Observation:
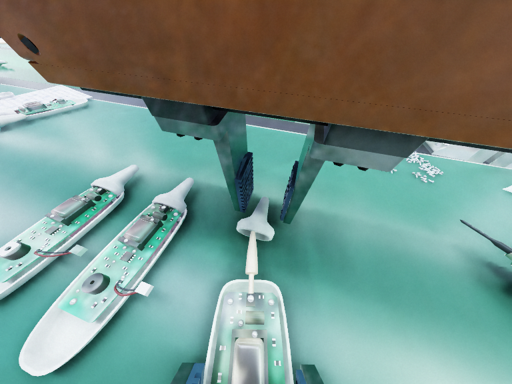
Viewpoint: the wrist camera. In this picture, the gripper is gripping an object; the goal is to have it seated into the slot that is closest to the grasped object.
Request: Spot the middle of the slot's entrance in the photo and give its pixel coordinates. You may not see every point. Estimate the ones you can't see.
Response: (253, 234)
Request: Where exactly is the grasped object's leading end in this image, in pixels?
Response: (252, 231)
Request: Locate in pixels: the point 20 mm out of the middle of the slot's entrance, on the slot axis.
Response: (244, 263)
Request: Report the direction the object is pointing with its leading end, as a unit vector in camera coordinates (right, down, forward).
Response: [0.02, -0.75, 0.66]
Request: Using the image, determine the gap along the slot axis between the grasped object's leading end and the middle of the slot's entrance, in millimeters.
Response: 1.8 mm
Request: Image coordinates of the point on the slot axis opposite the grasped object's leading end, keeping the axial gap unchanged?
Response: (252, 236)
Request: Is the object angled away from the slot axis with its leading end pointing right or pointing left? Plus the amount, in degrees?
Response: left, 15.5°
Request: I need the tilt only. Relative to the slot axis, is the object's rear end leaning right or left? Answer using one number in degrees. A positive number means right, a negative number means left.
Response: +15.5
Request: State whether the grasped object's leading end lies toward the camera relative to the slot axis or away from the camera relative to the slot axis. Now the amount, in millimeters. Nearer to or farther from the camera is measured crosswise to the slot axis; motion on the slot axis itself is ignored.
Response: toward, 6.8 mm
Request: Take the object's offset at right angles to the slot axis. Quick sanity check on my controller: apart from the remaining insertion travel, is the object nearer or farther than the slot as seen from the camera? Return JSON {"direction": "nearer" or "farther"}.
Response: {"direction": "nearer"}
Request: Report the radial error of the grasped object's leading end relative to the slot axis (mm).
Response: 6.9 mm
